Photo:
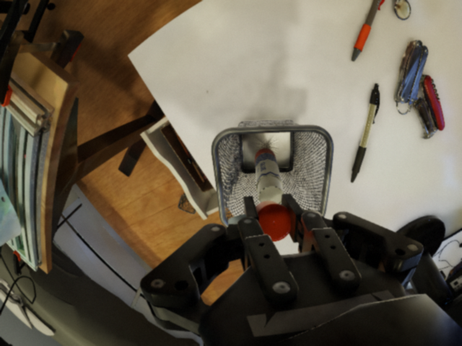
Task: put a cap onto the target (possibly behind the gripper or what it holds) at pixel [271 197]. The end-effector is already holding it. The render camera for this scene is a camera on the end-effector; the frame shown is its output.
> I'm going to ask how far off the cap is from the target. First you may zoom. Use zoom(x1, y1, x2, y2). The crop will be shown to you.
zoom(220, 170, 320, 270)
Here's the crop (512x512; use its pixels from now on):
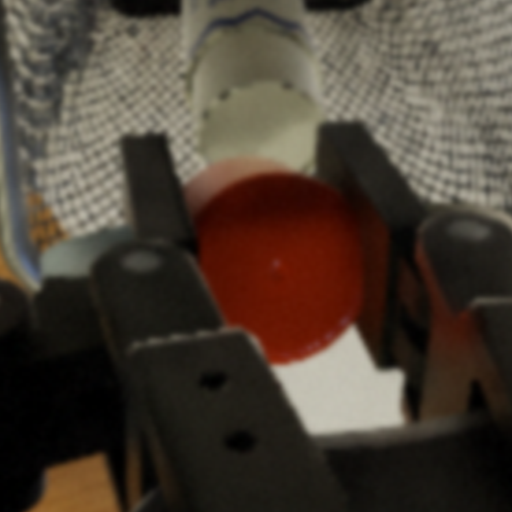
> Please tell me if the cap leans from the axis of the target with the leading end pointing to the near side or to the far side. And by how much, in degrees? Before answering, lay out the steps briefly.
Leading end at [246, 242]
20 mm back along its center line: [272, 266]
If it were straight, that would be at [253, 328]
The difference has a component of 48.7 px to the near side
At about 5.52 px/mm, that's 48.7 / 5.52 = 8.8 mm
Its back end leans asin(8.8 / 20) = 26° that way, so its leading end points to the far side
Answer: far side, 26 deg
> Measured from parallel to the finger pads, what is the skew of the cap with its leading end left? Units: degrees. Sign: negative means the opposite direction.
0
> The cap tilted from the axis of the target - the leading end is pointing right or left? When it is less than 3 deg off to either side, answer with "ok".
left
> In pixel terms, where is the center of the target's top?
[262, 139]
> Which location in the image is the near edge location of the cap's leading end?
[228, 157]
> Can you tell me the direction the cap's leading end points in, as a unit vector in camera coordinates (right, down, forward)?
[-0.01, 0.04, 1.00]
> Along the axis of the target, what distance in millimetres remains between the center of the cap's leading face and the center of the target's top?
29.6 mm
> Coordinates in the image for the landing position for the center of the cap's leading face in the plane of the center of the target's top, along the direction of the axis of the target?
[236, 142]
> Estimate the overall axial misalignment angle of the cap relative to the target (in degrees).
28 deg
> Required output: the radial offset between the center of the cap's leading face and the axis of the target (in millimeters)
4.6 mm
